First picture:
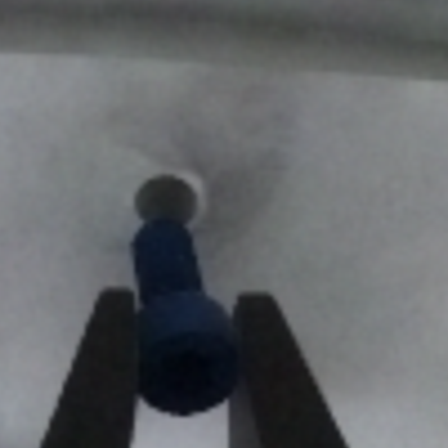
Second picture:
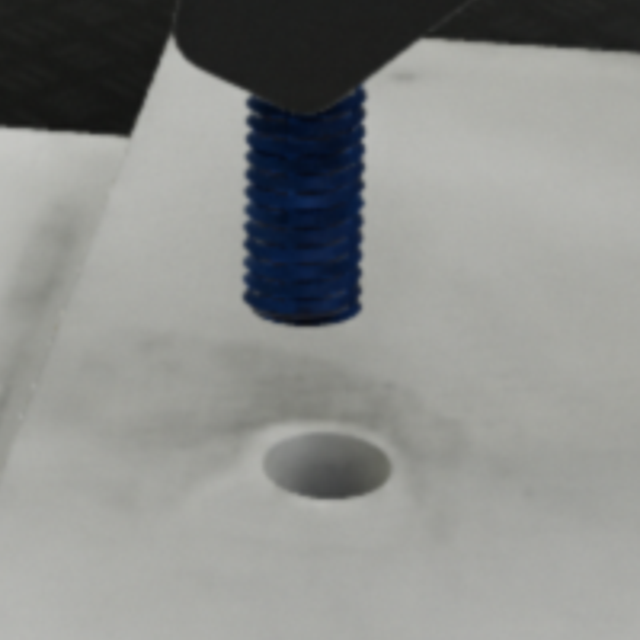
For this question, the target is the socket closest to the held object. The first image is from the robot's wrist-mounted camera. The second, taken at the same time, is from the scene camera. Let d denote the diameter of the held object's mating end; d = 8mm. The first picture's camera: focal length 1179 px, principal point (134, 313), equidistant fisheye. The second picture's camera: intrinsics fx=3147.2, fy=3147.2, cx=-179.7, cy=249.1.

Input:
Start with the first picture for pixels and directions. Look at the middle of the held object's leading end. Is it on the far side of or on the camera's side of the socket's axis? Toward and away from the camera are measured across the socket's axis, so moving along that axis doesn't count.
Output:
camera's side

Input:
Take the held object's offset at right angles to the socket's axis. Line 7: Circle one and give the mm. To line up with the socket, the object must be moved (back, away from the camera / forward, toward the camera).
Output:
Back, away from the camera, 2.1 mm
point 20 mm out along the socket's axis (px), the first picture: (165, 287)
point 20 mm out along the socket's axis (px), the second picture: (337, 212)

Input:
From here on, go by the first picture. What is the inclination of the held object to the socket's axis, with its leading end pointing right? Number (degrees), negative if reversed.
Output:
-7

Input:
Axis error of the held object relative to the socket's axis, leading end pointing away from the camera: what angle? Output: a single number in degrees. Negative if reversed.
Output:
1
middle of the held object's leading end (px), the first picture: (161, 242)
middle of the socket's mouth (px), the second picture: (326, 463)
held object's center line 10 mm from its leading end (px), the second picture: (304, 168)
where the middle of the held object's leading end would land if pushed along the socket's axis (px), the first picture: (162, 190)
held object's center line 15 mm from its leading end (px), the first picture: (174, 308)
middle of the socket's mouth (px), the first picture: (166, 203)
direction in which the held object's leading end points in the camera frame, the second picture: [0.04, 0.94, 0.35]
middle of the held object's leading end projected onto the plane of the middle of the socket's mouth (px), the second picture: (295, 465)
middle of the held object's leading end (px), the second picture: (301, 305)
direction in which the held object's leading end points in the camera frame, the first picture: [-0.09, -0.59, 0.80]

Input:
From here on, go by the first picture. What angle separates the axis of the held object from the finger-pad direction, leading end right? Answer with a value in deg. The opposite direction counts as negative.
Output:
-3
